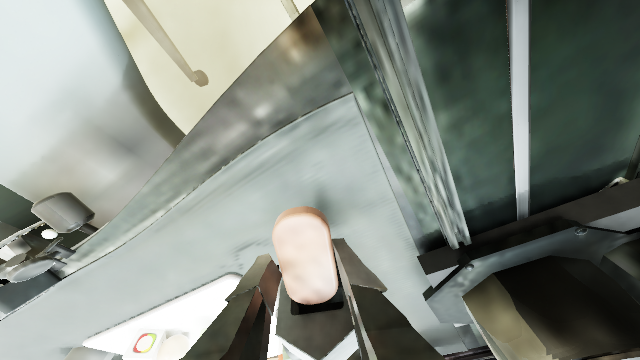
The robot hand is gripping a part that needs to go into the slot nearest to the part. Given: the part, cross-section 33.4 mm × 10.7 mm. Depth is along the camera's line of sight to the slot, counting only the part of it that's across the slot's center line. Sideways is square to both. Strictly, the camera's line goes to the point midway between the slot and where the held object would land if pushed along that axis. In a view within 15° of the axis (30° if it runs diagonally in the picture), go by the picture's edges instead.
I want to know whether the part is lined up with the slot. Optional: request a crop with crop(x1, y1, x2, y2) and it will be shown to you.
crop(240, 170, 400, 330)
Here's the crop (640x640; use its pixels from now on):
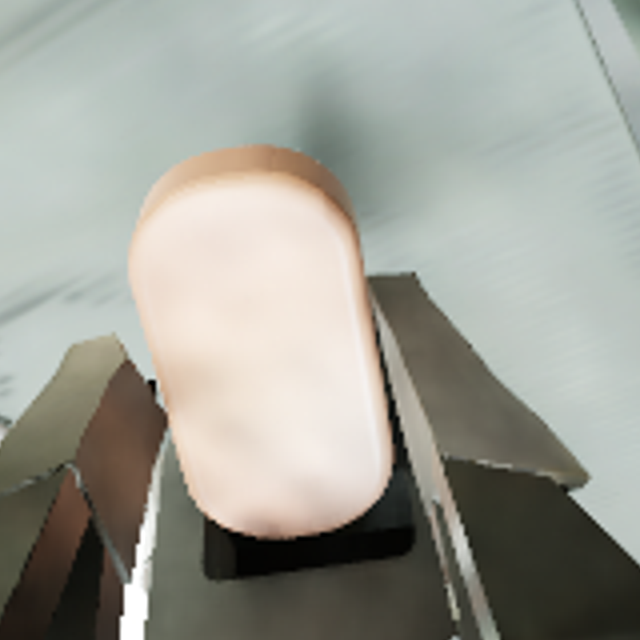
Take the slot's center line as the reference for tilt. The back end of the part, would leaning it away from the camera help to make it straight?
No
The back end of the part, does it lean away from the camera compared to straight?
Yes
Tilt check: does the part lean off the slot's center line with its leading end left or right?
Left
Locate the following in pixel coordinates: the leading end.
[303, 512]
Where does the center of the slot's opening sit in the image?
[306, 525]
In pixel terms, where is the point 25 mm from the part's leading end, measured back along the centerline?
[278, 397]
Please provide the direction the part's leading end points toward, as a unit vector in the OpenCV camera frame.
[0.15, 0.93, 0.33]
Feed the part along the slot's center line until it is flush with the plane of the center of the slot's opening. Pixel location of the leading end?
[307, 522]
